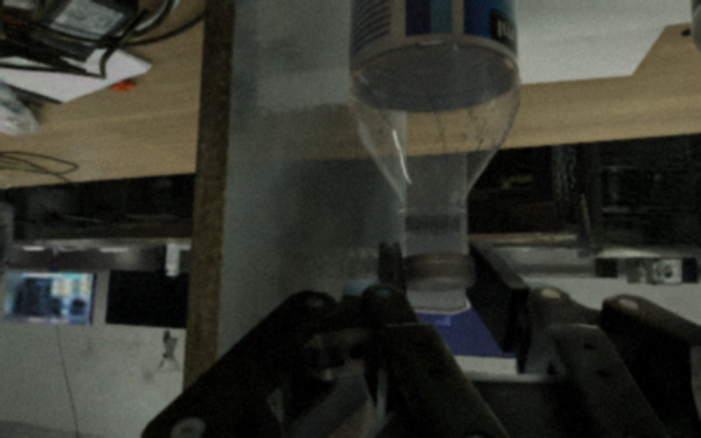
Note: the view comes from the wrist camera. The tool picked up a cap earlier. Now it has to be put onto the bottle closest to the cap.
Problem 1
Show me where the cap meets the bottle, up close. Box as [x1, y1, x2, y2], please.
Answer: [370, 200, 510, 340]
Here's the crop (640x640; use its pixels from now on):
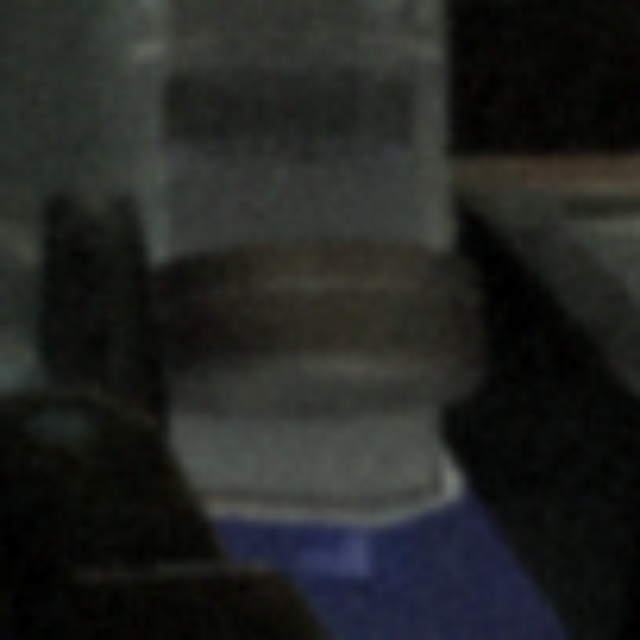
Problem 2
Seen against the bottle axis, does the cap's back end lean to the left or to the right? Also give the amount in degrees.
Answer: 3 deg right
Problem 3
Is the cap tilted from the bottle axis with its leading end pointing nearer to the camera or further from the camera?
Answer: further
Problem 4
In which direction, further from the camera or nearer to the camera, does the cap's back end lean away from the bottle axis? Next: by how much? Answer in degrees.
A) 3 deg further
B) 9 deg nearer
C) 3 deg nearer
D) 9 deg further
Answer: B
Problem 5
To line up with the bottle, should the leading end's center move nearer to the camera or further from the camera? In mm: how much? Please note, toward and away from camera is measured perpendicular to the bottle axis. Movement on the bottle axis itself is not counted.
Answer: Unclear from this view: somewhere between 2.0 mm further and 25.0 mm further. I'd look again from closer, or from another side.
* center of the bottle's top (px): [284, 151]
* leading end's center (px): [304, 276]
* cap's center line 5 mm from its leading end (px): [308, 340]
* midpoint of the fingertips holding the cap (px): [287, 303]
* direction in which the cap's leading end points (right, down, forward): [-0.01, -0.96, 0.29]
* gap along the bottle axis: 10.8 mm
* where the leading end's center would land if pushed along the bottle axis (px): [303, 138]
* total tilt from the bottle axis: 10 deg
